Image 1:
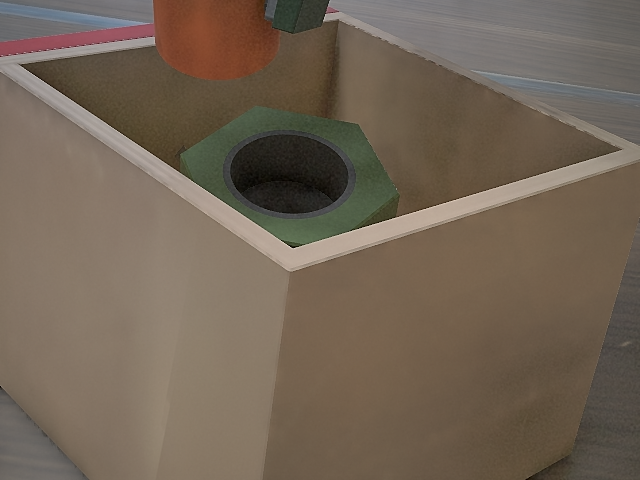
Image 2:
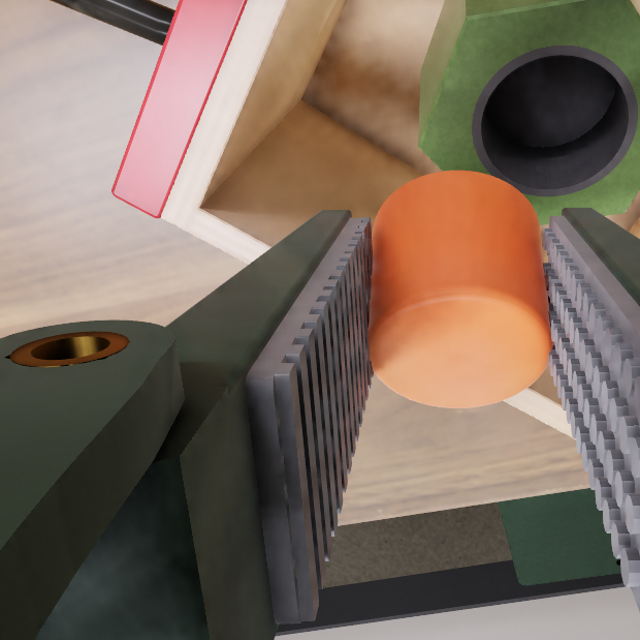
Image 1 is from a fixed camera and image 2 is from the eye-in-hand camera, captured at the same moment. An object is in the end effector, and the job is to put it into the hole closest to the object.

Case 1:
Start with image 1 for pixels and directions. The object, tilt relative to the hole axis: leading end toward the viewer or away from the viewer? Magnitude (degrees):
away, 4°
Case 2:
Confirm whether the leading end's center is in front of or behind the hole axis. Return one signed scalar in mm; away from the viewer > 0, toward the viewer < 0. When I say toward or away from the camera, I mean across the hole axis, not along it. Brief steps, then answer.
Image 1: leading end at [217, 39], hole at [289, 172]
Image 2: leading end at [456, 238], hole at [554, 127]
Let g be the gap along the axis, d the offset away from image 1's camera, and s the offset to the right in image 1
s ≈ -18.1 mm
In image 1 it looks 27.6 mm out along the axis: 0.75 g + 0.66 d + 0.03 s = 27.6
In image 2 it looks 13.5 mm out along the axis: 0.53 g - 0.85 d - 0.09 s = 13.5
Solving: g = 32.2 mm, d = 6.1 mm
Answer: 6.1
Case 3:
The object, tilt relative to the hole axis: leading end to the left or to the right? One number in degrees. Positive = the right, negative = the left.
1
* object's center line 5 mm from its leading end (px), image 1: [217, 21]
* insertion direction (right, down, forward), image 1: [-0.09, 0.71, 0.70]
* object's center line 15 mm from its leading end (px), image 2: [458, 306]
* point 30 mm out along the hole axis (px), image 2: [571, 225]
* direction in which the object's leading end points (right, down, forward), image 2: [-0.03, -0.81, 0.58]
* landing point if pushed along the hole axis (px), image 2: [454, 129]
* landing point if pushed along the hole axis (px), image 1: [214, 151]
